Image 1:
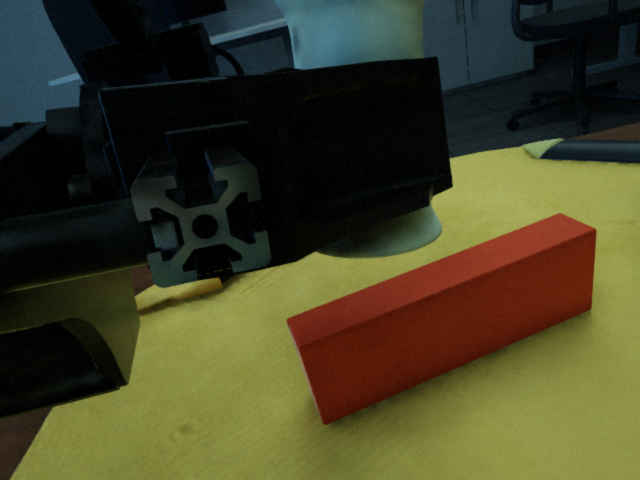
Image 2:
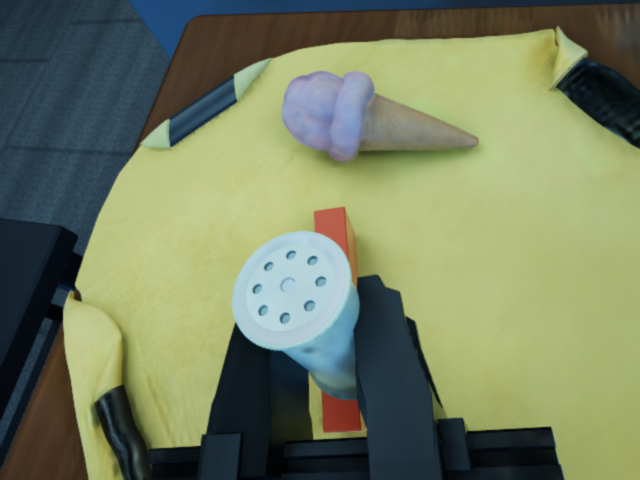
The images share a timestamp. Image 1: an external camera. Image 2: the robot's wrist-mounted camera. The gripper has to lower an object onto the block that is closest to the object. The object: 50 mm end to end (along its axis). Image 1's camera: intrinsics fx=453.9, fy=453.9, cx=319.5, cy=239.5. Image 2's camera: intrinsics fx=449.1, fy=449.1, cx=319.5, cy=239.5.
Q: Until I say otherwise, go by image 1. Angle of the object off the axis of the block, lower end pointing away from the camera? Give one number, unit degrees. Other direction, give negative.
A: -10
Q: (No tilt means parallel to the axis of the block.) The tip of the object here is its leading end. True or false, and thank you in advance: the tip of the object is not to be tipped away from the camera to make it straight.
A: False
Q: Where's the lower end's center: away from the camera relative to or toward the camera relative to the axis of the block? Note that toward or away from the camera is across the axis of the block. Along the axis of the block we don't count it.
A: Toward
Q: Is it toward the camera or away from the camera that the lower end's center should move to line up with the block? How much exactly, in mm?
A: Away, 16.6 mm
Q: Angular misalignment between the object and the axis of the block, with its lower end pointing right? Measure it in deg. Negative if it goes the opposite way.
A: -5
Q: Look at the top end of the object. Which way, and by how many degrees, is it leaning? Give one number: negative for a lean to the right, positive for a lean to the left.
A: -5°
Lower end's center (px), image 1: (372, 235)
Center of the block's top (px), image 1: (443, 272)
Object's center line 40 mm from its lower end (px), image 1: (356, 37)
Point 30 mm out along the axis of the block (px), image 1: (431, 168)
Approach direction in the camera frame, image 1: [0.22, 0.86, 0.46]
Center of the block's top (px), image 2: (334, 308)
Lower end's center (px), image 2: (352, 351)
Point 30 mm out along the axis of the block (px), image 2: (316, 285)
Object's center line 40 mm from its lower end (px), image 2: (304, 301)
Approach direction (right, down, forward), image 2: [0.23, 0.38, 0.90]
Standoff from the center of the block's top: 23.6 mm
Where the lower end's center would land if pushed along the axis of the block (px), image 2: (362, 362)
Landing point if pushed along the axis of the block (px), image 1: (388, 318)
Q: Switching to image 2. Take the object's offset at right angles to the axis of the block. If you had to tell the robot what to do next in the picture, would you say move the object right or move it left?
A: I'd say move it left.
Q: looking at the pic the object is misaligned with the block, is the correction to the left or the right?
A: to the left
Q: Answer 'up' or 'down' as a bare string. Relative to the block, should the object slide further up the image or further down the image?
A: up
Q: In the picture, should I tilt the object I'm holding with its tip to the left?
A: Yes
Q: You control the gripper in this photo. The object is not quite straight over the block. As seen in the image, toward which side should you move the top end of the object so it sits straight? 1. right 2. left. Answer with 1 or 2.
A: 1
